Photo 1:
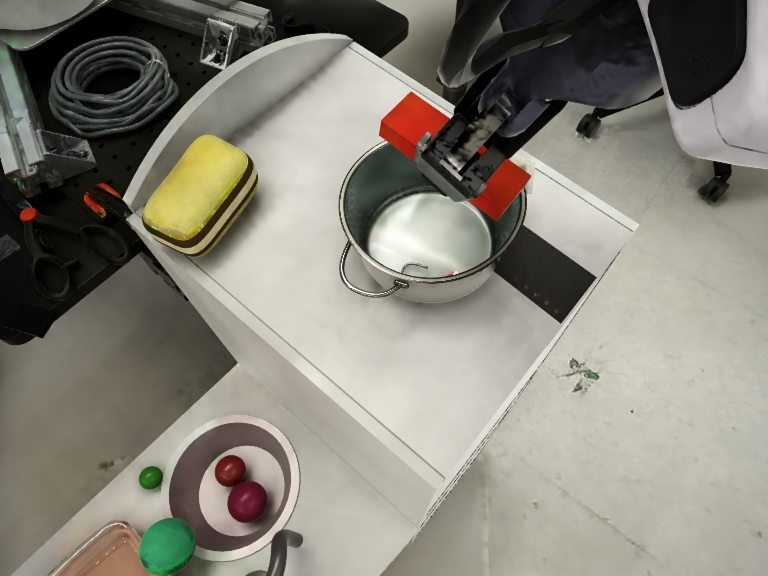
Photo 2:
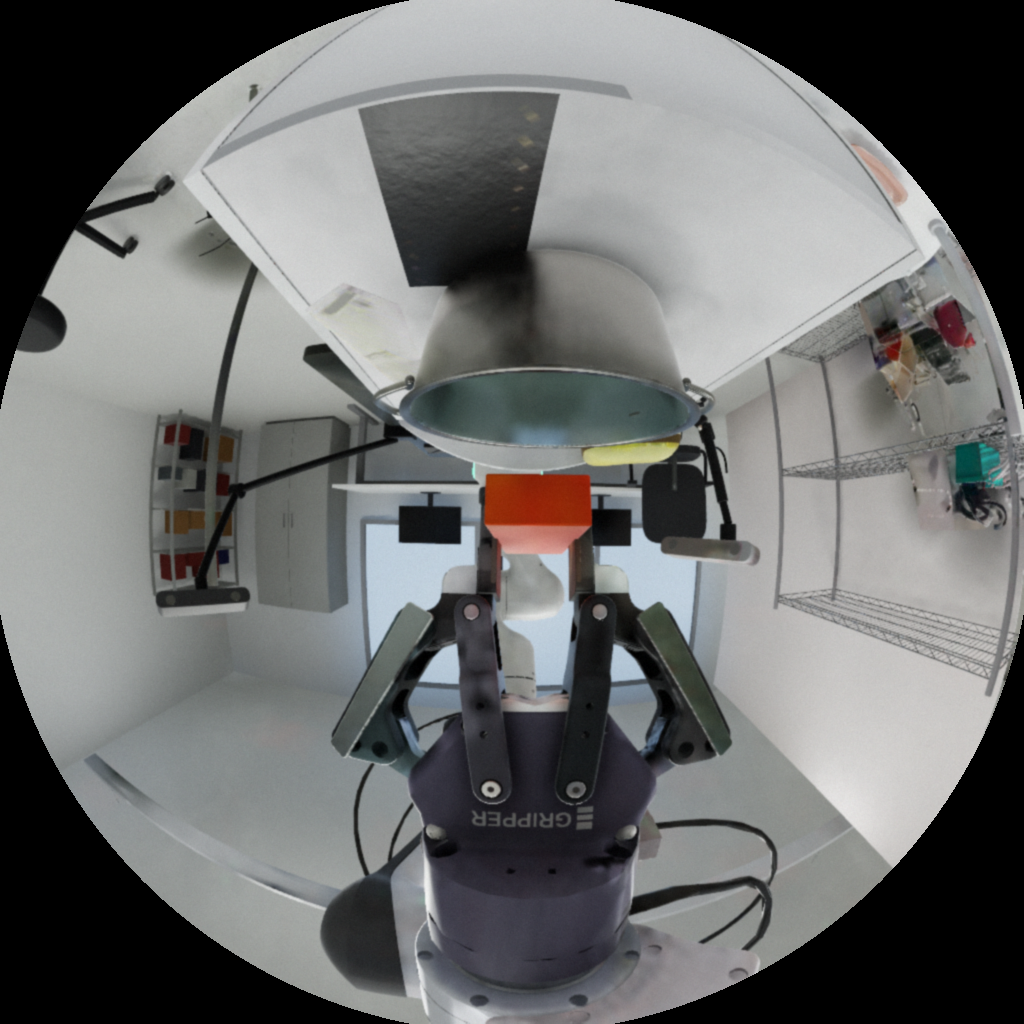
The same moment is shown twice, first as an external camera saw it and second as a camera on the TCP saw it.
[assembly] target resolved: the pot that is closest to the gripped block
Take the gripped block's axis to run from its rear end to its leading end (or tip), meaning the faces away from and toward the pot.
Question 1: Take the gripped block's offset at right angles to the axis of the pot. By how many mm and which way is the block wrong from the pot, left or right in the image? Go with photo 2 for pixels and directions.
5.5 mm left

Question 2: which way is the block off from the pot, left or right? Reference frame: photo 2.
left

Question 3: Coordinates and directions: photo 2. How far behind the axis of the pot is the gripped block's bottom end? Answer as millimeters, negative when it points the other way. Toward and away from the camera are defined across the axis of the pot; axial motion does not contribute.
-7.0

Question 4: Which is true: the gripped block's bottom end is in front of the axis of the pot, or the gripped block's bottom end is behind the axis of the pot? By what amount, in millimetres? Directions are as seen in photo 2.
in front, 7.0 mm

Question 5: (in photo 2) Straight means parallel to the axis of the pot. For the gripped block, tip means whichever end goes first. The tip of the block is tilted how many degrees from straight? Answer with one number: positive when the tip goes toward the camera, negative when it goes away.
-11.1°

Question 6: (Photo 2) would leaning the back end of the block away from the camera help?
yes

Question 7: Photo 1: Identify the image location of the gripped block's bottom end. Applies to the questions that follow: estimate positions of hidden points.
(450, 162)

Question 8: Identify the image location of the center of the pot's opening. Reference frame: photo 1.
(432, 200)

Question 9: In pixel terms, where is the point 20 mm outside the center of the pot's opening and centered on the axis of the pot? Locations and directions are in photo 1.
(434, 180)

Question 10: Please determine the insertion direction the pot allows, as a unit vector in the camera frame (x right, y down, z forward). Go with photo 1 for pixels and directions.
[0.03, 0.46, 0.89]

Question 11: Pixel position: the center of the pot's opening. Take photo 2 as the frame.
(549, 421)

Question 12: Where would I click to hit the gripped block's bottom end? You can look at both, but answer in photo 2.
(535, 507)

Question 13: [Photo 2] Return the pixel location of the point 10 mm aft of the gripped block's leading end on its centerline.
(534, 532)

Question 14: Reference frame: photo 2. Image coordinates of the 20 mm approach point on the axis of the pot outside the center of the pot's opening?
(549, 468)

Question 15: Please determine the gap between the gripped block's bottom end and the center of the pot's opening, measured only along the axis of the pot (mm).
36.4 mm

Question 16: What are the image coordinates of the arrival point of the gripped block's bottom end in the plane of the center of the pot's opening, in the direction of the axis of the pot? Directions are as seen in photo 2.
(535, 417)

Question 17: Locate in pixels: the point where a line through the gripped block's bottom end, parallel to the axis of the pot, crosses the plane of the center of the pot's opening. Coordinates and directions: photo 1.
(446, 199)

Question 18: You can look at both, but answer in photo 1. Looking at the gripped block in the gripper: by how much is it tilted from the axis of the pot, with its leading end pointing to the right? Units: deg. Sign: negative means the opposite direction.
-9.5

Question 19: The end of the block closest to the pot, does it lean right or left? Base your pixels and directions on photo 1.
It leans left.
